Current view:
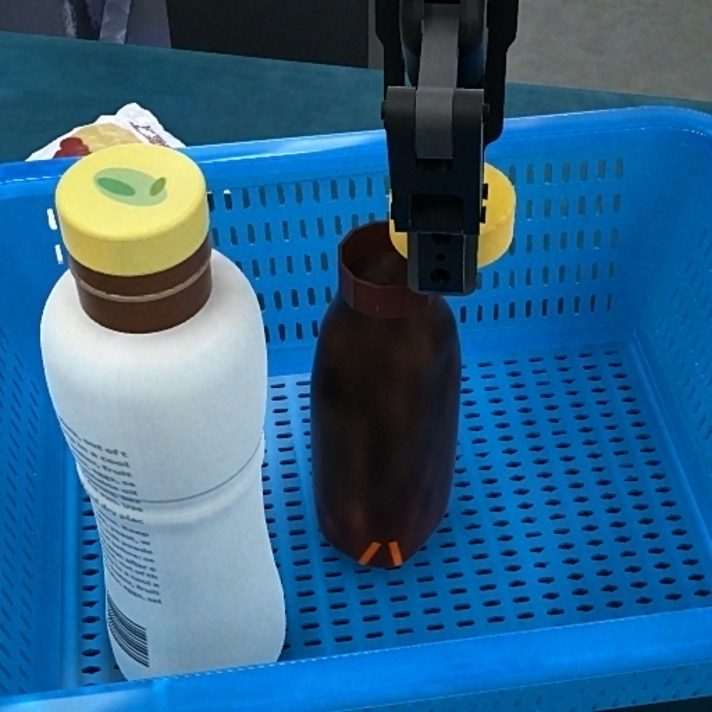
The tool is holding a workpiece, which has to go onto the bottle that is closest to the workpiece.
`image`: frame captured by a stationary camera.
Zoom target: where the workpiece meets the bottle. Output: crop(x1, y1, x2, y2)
crop(320, 90, 640, 410)
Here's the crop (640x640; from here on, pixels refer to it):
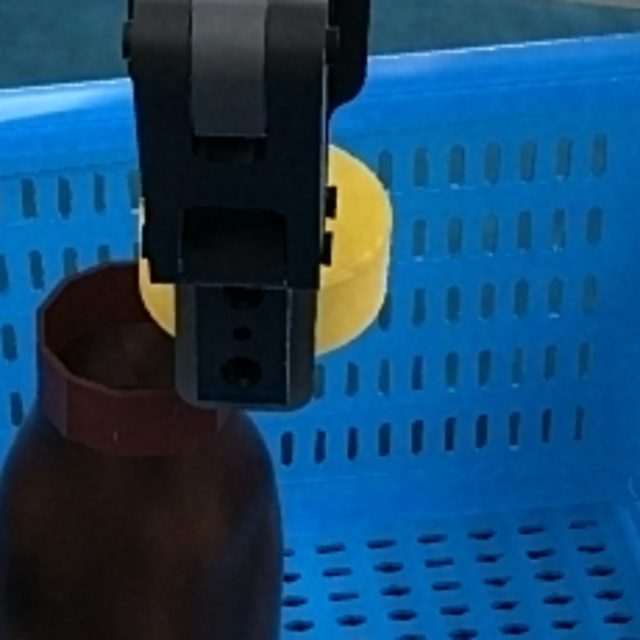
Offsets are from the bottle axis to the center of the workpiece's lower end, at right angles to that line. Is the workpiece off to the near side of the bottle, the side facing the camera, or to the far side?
far
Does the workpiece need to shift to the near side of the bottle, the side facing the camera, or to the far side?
near
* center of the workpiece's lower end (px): (262, 281)
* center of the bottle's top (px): (138, 326)
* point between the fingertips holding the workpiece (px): (255, 275)
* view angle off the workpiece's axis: 49 deg
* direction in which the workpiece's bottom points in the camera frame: [0.02, 0.70, 0.72]
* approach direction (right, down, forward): [0.00, 0.69, 0.72]
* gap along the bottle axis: 7.3 mm
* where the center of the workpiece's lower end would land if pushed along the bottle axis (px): (260, 314)
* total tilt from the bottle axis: 1 deg
